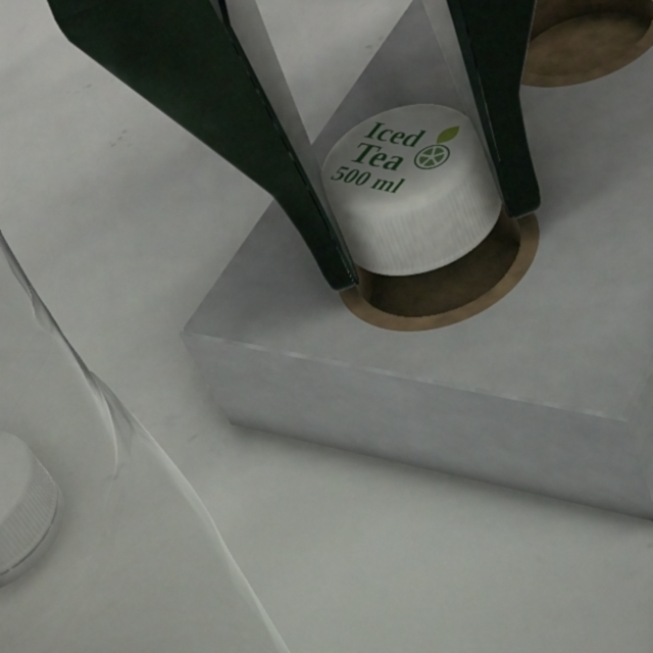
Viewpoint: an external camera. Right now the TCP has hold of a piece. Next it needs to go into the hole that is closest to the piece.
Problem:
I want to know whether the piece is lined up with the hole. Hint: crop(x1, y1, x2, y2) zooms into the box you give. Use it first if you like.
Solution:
crop(280, 50, 600, 370)
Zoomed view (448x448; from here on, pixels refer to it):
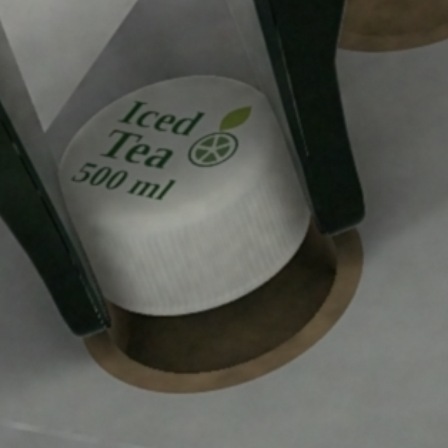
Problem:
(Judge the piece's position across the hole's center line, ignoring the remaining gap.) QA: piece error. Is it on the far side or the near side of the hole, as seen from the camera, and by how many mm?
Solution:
Far side, 7.9 mm
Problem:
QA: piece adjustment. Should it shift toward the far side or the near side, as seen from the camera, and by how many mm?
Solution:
Near side, 7.9 mm
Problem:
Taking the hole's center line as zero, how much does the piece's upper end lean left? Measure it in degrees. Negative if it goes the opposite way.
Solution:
-1
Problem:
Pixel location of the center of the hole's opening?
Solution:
(219, 284)
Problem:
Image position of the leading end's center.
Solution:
(197, 233)
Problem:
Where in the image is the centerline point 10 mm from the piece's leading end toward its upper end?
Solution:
(176, 177)
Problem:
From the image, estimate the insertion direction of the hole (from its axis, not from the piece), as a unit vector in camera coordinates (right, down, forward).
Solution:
[0.32, 0.67, 0.67]
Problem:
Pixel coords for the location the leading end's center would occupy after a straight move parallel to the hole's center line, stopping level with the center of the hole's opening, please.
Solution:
(203, 247)
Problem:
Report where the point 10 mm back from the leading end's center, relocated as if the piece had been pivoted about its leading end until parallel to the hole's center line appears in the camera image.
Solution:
(175, 178)
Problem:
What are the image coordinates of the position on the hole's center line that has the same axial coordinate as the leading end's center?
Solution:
(213, 269)
